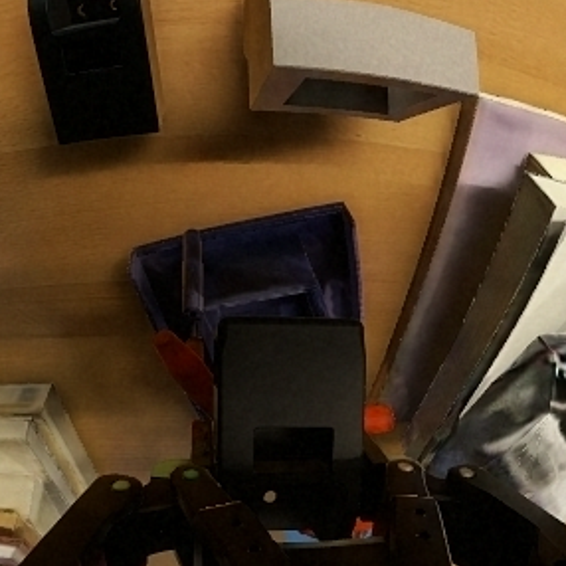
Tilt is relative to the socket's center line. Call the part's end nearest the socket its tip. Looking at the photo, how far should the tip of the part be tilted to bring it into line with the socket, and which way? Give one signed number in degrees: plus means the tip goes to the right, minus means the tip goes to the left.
4°
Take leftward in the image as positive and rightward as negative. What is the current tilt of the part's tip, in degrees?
4°
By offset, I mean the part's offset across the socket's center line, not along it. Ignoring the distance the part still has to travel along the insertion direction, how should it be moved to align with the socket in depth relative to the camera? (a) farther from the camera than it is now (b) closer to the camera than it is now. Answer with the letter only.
a
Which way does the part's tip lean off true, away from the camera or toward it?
Away
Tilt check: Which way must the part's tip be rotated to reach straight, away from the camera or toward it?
The tip must be rotated 19° toward the camera.
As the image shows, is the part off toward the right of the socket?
No
